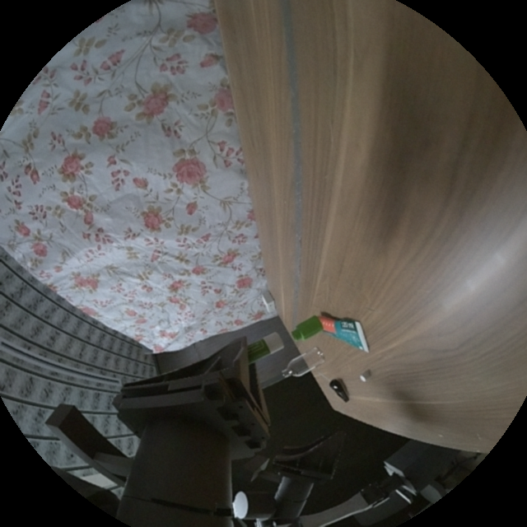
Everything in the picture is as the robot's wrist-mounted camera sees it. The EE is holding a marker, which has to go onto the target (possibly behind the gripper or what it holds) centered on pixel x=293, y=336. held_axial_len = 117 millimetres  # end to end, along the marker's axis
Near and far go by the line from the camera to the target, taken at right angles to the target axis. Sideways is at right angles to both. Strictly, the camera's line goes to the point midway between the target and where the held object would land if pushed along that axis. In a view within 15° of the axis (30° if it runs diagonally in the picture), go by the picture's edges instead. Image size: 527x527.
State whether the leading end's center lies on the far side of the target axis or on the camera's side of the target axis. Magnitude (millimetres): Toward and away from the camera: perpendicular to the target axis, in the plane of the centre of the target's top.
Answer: Unclear from this view: probably between 1.0 mm to the far side and 28.0 mm to the far side. I'd look again from closer, or from another side.

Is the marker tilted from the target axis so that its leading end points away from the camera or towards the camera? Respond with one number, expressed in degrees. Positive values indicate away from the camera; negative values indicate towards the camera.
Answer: 6.4

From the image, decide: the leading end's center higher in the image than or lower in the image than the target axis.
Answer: higher

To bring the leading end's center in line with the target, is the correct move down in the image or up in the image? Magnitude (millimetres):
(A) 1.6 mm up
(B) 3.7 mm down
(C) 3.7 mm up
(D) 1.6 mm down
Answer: B
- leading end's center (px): (279, 339)
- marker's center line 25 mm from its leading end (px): (256, 351)
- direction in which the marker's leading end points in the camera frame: [0.89, -0.36, 0.27]

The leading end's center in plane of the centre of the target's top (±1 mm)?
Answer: no
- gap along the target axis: 12.4 mm
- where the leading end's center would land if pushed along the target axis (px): (291, 333)
